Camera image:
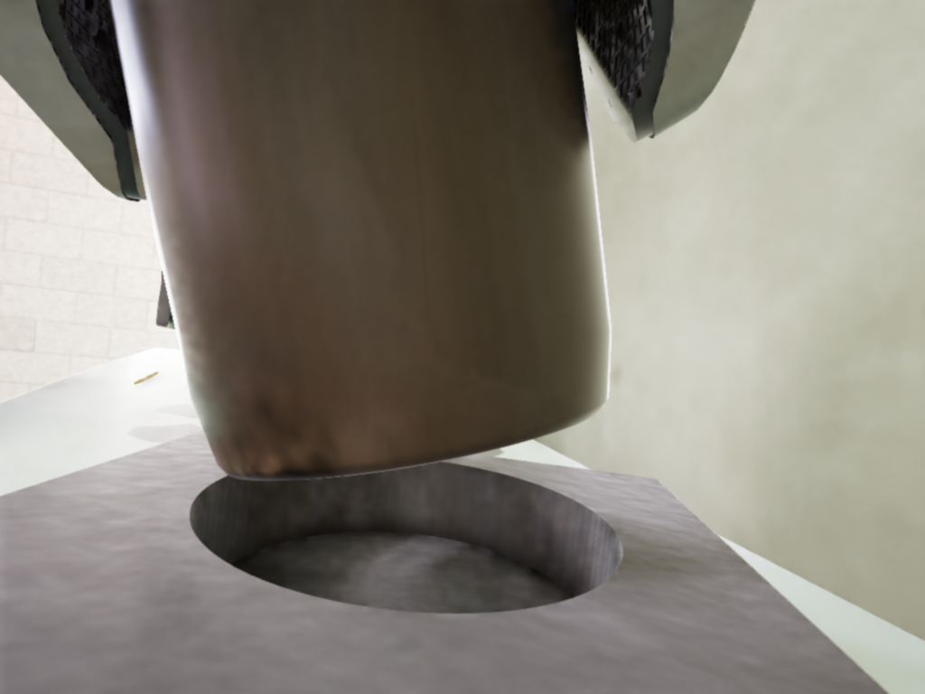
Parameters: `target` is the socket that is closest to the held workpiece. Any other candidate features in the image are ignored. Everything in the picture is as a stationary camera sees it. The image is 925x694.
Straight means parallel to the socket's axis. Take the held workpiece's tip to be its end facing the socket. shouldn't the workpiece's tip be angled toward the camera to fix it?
no
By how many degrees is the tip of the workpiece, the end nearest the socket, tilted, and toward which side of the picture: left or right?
16° to the right
